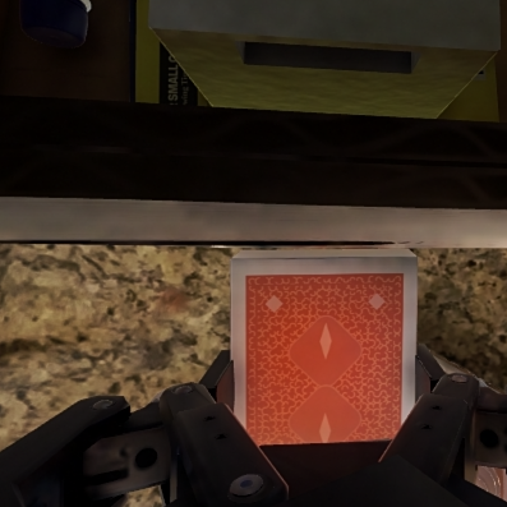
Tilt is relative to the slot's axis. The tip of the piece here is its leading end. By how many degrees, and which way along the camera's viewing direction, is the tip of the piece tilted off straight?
8° toward the camera
